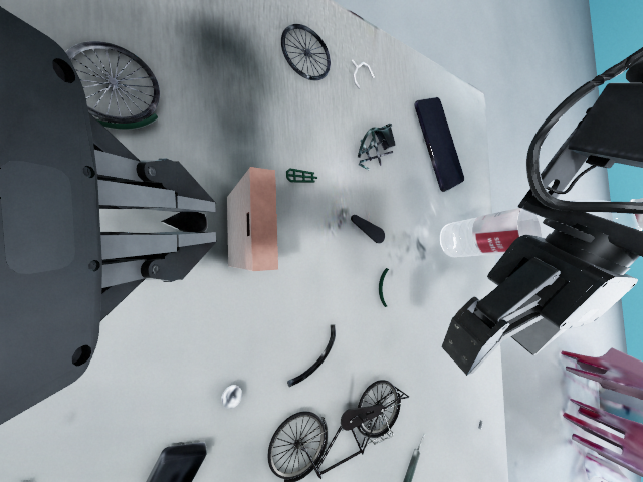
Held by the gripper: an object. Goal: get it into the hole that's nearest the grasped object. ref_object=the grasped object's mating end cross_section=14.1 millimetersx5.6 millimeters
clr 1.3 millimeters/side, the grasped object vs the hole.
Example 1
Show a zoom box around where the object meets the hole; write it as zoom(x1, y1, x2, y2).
zoom(130, 140, 290, 300)
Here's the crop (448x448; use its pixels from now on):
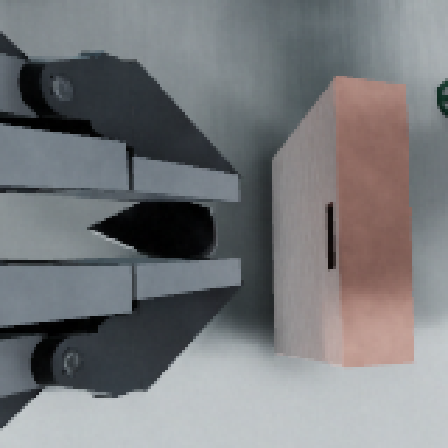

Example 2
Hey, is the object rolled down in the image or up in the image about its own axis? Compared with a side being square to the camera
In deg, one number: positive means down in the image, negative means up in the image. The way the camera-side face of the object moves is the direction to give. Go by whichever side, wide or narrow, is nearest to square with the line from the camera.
-15

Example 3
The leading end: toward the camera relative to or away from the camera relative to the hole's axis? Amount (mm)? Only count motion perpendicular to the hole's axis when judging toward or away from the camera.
Can't tell exactly from this view: somewhere between 7 mm toward and 6 mm away. I'd look again from closer, or from another side.

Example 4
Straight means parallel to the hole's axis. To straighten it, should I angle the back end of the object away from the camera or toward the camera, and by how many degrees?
Toward the camera, 14 degrees

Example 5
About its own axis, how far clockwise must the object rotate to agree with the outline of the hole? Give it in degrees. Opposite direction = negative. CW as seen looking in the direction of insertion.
8

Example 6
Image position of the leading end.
[216, 232]

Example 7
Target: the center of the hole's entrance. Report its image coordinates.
[330, 236]

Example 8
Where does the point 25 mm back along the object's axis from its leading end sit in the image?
[92, 228]

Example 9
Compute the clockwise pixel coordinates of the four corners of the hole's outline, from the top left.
[325, 205], [333, 200], [335, 268], [327, 270]

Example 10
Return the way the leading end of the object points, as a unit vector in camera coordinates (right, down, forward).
[0.96, 0.01, 0.27]

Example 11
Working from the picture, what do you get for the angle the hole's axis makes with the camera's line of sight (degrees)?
77°

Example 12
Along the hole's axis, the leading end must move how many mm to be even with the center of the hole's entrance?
27 mm

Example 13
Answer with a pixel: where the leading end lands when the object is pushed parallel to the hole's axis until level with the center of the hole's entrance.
[333, 235]

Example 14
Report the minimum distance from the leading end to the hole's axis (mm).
3 mm
